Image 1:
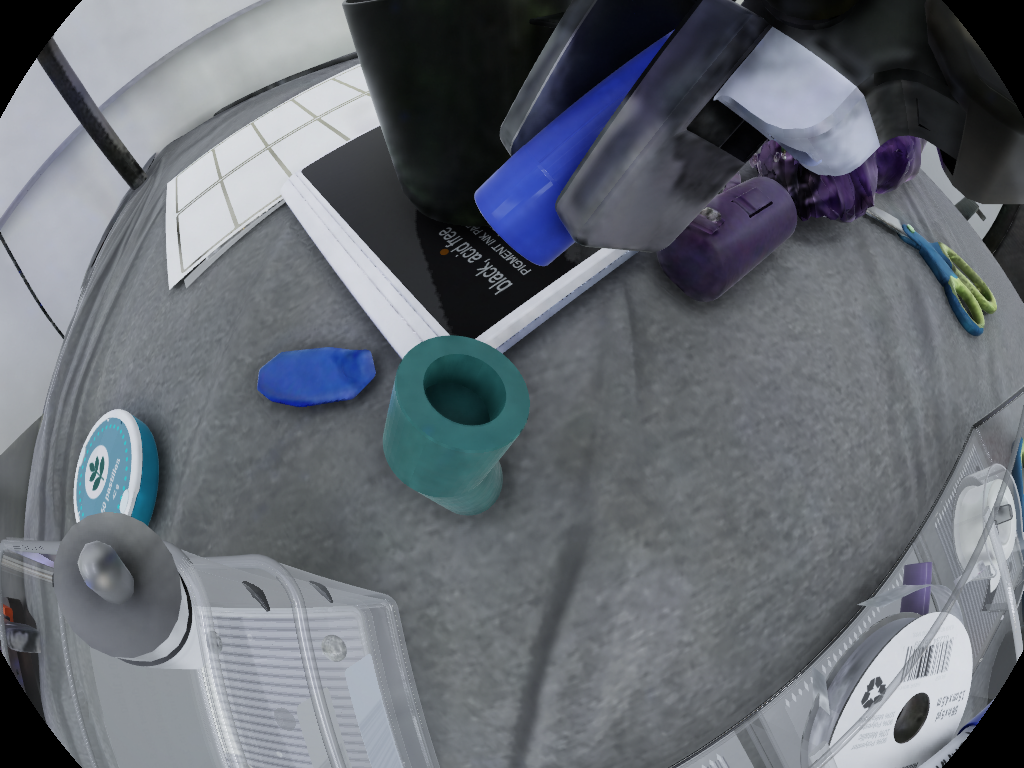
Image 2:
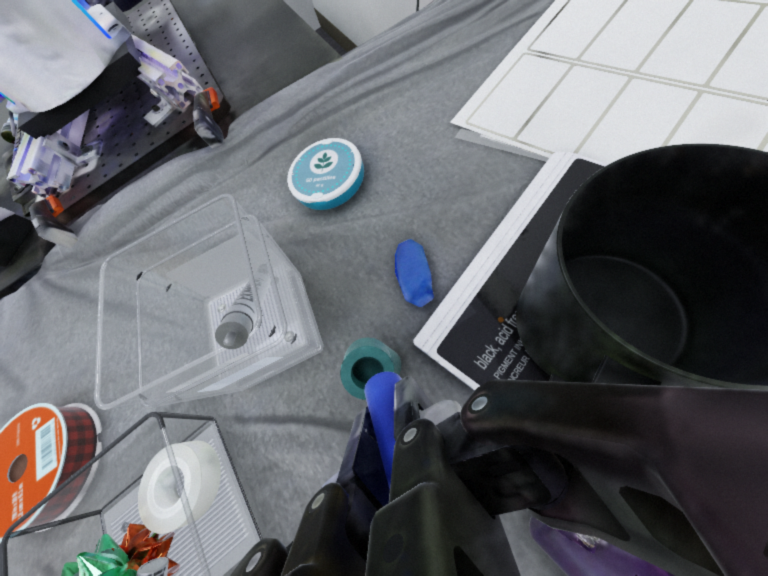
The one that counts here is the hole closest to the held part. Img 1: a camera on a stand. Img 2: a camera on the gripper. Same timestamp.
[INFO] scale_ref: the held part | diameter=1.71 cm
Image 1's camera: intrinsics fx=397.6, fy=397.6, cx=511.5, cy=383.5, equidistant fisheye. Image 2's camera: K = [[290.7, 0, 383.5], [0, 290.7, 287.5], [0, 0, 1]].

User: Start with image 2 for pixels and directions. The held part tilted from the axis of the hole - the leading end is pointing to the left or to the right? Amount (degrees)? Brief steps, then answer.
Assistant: Leading end at (383, 387)
10 mm back along its center line: (389, 404)
If it were straight, that would be at (385, 396)
The difference has a component of 3.7 px to the right
At about 2.51 px/mm, that's 3.7 / 2.51 = 1.5 mm
Its tail end leans asin(1.5 / 10) = 9° that way, so its leading end points to the left
Answer: left, 9°
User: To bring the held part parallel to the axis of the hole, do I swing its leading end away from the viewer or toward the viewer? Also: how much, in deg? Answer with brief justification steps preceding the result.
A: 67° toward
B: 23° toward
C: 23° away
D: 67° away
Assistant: If it were straight, the held part would be seen about 20° from end-on
It's seen about 43° from end-on
Its tail end leans 43 - 20 = 23° away from the viewer, so its leading end points toward the viewer
Answer: C
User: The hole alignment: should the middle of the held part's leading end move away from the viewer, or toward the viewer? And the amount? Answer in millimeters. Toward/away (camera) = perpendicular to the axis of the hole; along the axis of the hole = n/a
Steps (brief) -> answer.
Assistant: Image 2: leading end at (383, 387), hole at (367, 373)
Image 1: leading end at (512, 228), hole at (465, 387)
Let g be the gap along the axis, d the offset away from image 2's camera, and s the offset to the right in image 2
s ≈ 7.4 mm
In image 2 it looks 5.9 mm out along the axis: 0.29 g + 0.95 d - 0.07 s = 5.9
In image 1 it looks 26.7 mm out along the axis: 0.63 g + 0.13 d + 0.77 s = 26.7
Solving: g = 34.1 mm, d = -3.7 mm
Answer: away, 3.7 mm
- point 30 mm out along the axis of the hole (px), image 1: (519, 280)
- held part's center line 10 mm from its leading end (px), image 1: (556, 187)
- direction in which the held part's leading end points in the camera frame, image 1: [-0.70, 0.51, 0.50]
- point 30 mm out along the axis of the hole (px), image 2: (367, 393)
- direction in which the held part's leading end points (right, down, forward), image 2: [-0.22, -0.38, 0.90]
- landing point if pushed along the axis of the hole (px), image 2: (380, 365)
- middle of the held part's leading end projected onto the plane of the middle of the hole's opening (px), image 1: (456, 356)
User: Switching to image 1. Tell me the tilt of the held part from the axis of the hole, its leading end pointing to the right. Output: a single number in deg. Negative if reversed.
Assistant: -21
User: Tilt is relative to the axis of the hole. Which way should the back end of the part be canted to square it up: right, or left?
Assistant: It should be canted left.
